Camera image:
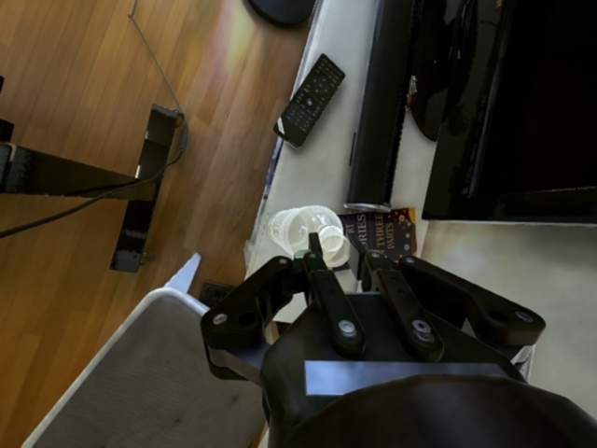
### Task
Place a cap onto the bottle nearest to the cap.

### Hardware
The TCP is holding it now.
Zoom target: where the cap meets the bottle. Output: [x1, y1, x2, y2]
[280, 200, 380, 300]
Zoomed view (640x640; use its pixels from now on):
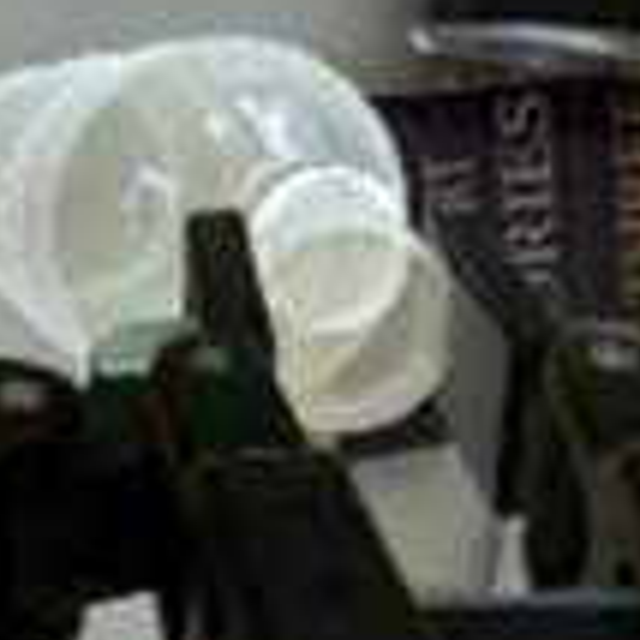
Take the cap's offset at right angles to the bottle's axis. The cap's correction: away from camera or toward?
Away from the camera.
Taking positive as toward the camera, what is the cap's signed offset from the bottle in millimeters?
+3.3 mm
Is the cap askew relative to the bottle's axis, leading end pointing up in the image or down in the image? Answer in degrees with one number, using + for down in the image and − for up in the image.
-12
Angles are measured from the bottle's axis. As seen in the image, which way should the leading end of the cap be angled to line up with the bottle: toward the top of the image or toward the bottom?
bottom
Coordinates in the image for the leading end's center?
[331, 302]
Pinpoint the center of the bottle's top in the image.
[340, 251]
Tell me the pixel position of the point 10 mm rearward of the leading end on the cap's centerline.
[346, 326]
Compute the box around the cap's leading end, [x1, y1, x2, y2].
[224, 197, 437, 404]
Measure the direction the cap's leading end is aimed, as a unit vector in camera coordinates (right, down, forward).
[-0.02, -0.18, 0.98]
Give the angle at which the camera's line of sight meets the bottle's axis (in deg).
27°
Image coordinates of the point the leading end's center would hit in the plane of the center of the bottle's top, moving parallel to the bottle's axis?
[305, 294]
